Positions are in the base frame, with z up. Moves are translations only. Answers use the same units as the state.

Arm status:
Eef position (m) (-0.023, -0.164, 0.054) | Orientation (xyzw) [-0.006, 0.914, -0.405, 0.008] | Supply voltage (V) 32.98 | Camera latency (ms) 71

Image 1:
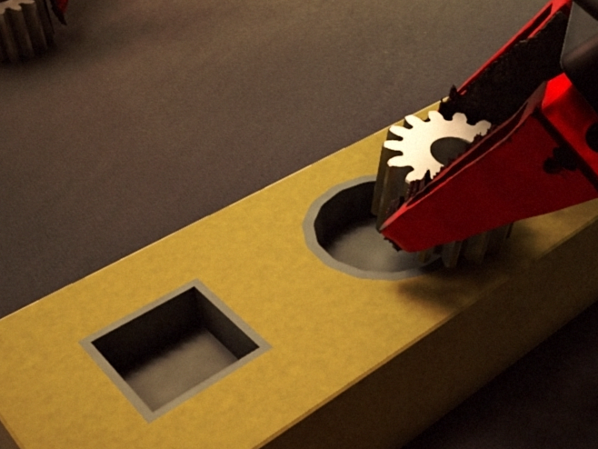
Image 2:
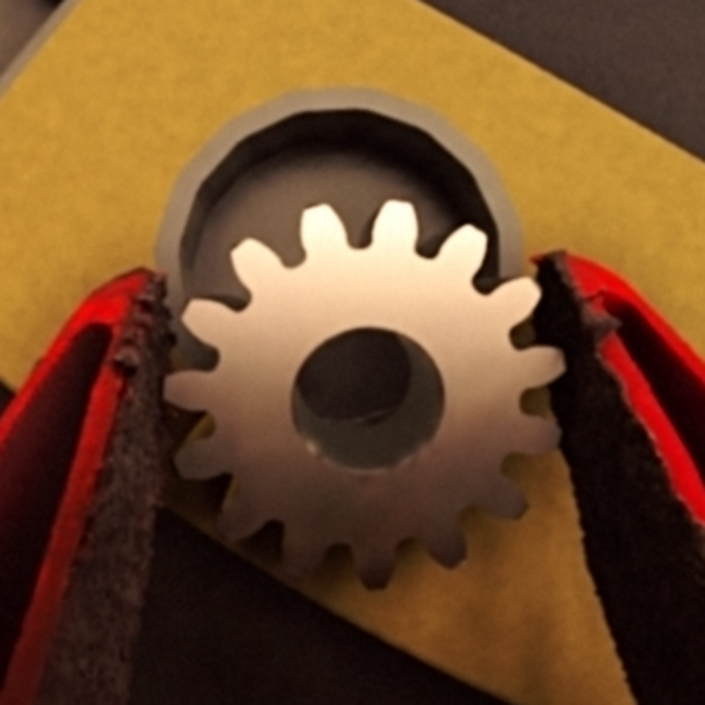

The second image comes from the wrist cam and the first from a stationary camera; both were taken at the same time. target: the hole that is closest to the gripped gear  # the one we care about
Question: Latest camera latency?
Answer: 71 ms
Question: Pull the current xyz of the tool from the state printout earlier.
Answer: (-0.023, -0.164, 0.054)
